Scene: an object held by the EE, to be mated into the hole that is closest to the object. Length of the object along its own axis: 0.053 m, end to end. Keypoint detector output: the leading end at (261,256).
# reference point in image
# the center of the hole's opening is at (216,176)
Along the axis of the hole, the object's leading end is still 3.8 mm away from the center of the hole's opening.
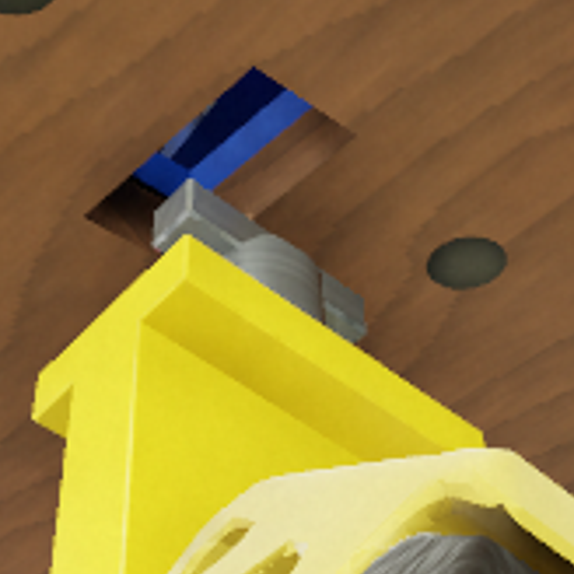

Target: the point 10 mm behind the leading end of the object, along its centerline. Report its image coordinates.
(264,351)
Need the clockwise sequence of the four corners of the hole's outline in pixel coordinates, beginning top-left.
(85,216), (254,67), (354,134), (183,269)
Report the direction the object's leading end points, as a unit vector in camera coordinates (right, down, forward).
[-0.04, -0.66, 0.75]
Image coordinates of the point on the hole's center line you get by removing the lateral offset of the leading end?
(217,217)
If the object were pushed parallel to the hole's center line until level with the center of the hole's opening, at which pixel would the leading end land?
(259,215)
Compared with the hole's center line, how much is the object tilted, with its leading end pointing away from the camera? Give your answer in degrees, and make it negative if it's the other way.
+11.3
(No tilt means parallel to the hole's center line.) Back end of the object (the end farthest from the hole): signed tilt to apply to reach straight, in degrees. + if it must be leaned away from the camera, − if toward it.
11.3°
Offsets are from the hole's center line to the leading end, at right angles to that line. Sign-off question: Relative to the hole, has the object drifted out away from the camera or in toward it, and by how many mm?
Out away from the camera, 4.0 mm
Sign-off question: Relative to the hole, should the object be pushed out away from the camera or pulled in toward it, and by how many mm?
In toward the camera, 4.0 mm
